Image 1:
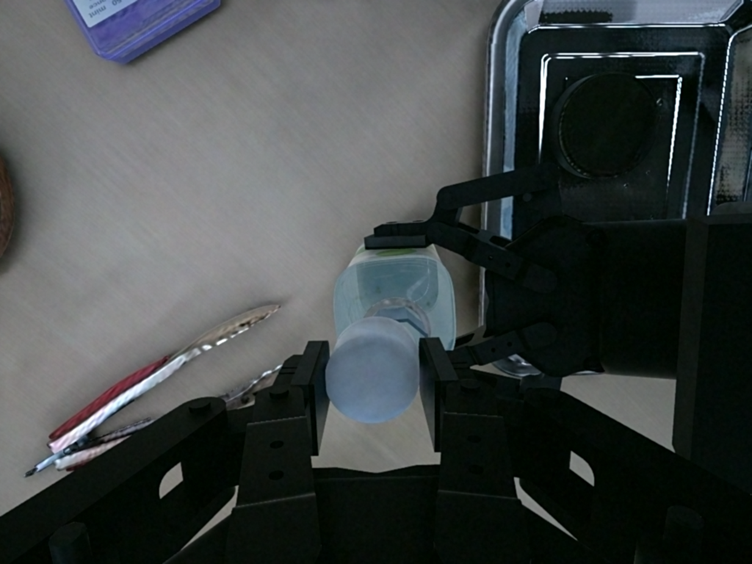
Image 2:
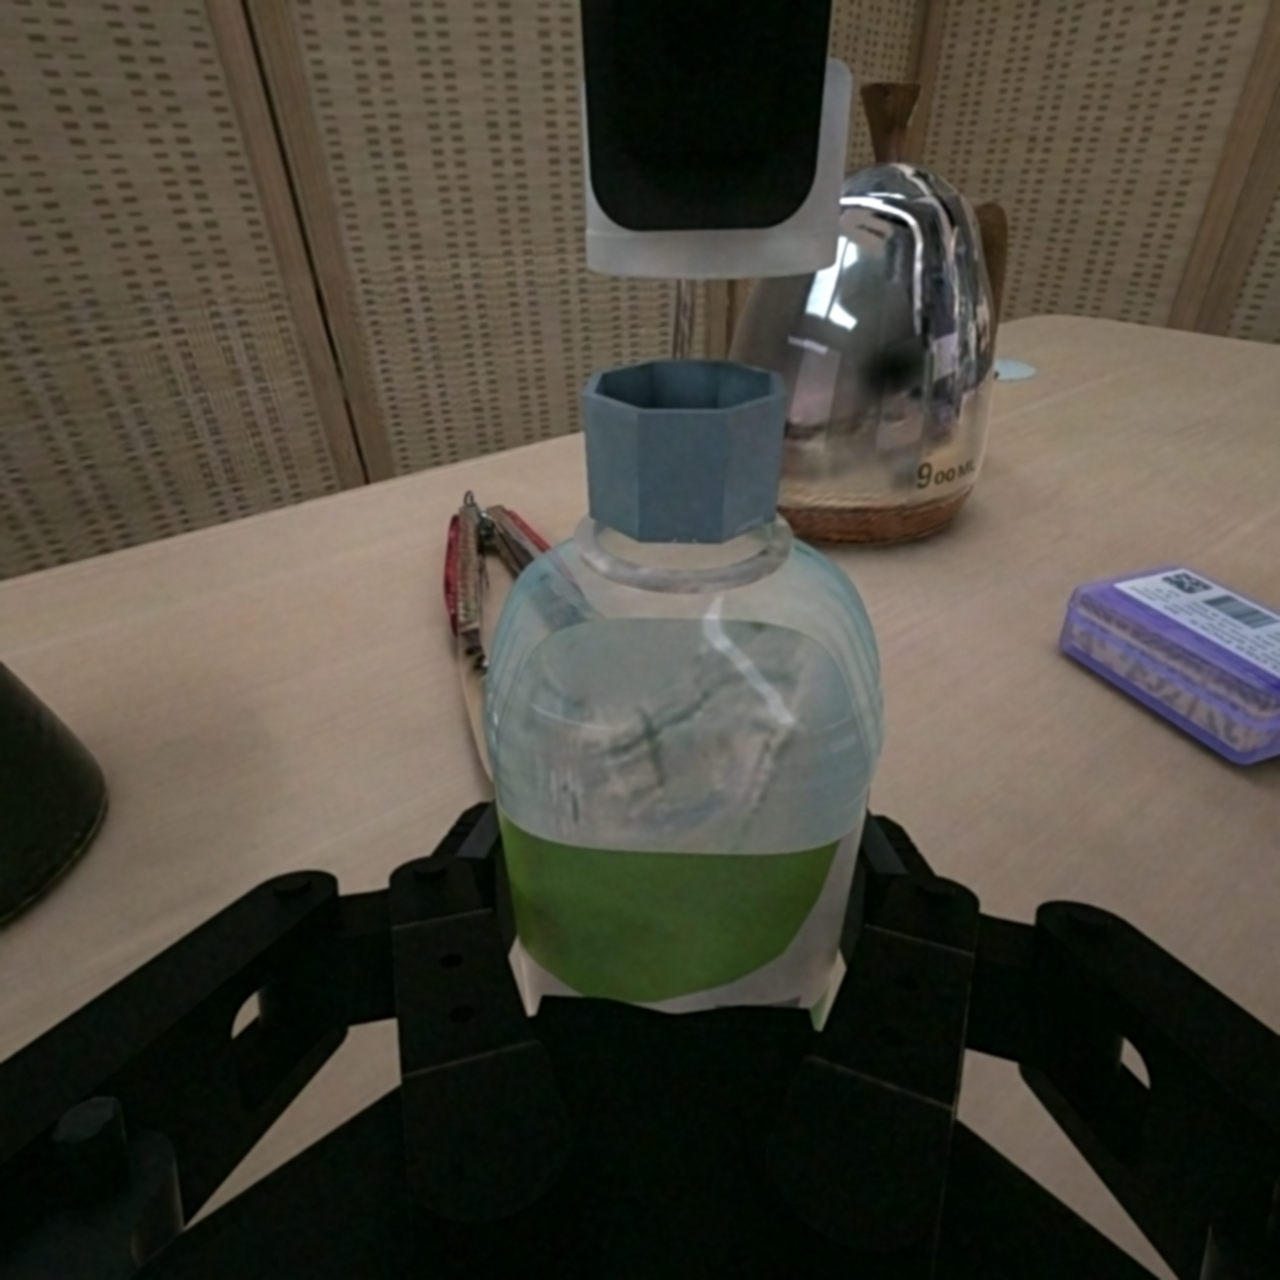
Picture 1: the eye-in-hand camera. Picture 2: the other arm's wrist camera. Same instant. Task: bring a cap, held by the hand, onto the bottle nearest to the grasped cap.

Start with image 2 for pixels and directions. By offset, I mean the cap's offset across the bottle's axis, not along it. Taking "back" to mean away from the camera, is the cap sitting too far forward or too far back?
too far back
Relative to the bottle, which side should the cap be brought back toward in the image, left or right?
Left
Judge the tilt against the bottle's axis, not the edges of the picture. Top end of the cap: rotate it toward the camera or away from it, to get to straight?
Toward
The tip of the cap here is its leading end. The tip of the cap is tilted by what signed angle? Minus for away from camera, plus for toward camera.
+2°
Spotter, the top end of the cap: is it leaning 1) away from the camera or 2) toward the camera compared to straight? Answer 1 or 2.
1
